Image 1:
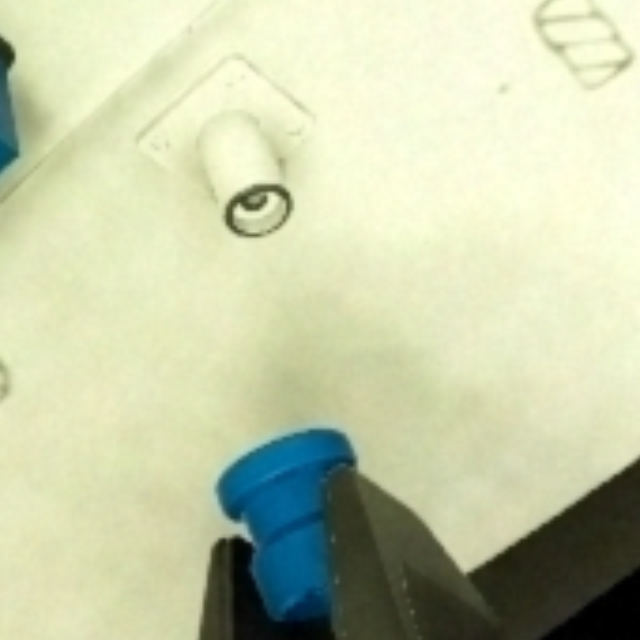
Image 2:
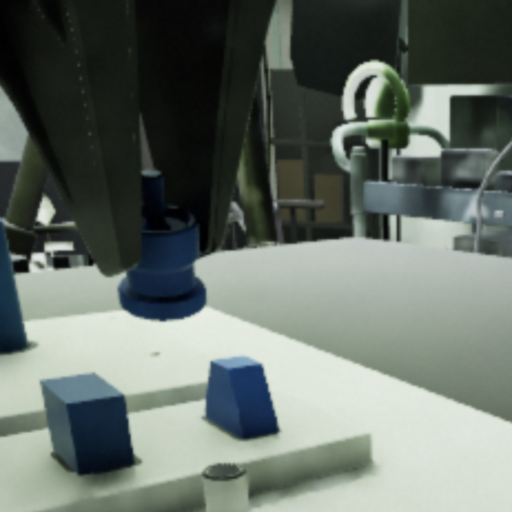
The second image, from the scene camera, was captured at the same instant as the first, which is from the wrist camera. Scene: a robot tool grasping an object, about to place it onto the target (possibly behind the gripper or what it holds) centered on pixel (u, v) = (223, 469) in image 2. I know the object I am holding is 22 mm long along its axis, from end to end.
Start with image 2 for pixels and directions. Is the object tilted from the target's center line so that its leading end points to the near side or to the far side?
Far side
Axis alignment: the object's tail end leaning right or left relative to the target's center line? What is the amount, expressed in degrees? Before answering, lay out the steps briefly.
Leading end at x=163, y=303
20 mm back along its center line: x=152, y=186
If it were straight, that would be at x=148, y=180
The difference has a component of 3.4 px right
At about 6.44 px/mm, that's 3.4 / 6.44 = 0.5 mm
Its tail end leans asin(0.5 / 20) = 1° that way, so its leading end points left
Answer: 1 degree right
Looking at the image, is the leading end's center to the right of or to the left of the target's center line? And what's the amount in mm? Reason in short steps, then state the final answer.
Leading end at x=163, y=303, target at x=223, y=469
Gap along the axis ≈ 32.6 mm
Pushed straight on, it lands at x=185, y=475
Its miss has a component of 39.2 px left
Scale that way ≈ 5.32 px/mm
Offset = 39.2 / 5.32 = 7.4 mm
Answer: 7.4 mm left
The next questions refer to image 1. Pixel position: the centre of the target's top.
x=259, y=213
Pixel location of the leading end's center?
x=280, y=462
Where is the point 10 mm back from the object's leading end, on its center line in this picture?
x=317, y=550
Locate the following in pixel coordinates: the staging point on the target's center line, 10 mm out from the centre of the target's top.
x=282, y=271
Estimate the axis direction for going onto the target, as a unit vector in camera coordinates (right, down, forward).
[-0.29, -0.68, 0.67]
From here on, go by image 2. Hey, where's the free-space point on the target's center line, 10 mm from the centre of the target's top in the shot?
x=219, y=421
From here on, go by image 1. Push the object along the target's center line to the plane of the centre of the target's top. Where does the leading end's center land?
x=205, y=244
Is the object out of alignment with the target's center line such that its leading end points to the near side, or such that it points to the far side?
Near side
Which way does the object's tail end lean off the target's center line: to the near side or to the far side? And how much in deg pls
15 degrees to the far side
